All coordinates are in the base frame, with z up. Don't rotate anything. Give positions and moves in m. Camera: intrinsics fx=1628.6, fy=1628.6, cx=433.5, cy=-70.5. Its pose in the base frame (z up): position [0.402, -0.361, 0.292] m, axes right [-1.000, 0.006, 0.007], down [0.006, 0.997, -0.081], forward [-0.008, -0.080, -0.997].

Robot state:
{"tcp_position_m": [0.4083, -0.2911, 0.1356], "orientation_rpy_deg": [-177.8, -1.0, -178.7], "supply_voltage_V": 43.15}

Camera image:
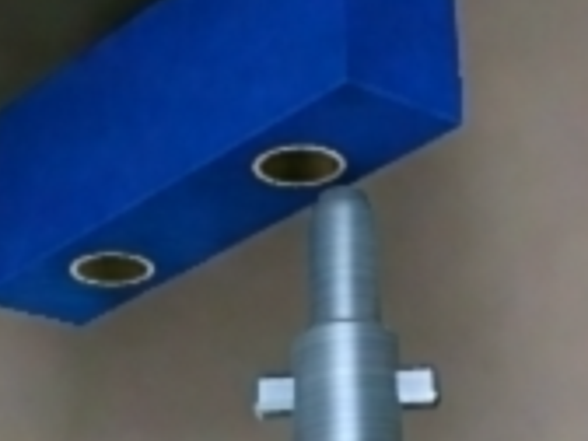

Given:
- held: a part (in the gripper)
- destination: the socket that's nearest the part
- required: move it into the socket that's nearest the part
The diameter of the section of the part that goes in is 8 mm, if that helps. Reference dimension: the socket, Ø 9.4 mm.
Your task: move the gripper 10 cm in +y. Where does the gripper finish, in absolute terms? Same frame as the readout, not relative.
[0.4083, -0.1911, 0.1356]
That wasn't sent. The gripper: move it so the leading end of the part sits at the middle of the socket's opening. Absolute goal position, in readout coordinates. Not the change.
[0.4134, -0.2945, 0.1360]
